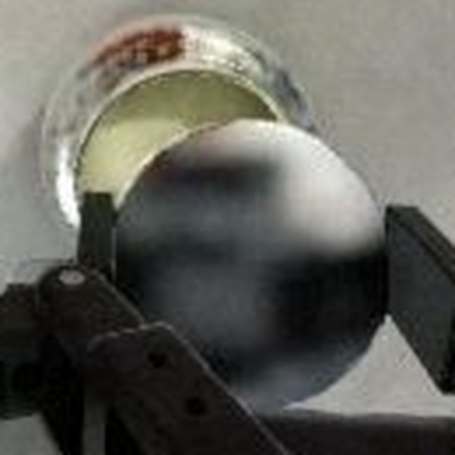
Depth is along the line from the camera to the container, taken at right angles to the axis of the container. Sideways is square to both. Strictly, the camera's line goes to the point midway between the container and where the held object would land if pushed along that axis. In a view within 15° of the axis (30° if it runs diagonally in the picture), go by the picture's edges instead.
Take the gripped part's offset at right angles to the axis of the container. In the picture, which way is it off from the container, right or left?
right
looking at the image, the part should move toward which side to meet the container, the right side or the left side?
the left side
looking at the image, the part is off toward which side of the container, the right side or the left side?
the right side
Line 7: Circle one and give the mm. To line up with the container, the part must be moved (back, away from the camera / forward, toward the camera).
Forward, toward the camera, 16.3 mm
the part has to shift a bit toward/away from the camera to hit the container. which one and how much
toward, 16.3 mm
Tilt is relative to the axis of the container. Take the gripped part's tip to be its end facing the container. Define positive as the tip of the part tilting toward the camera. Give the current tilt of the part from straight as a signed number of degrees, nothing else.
-13
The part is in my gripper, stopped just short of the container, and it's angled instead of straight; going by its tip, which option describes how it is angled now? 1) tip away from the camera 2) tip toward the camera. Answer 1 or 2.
1
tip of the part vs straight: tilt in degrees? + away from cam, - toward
+13°
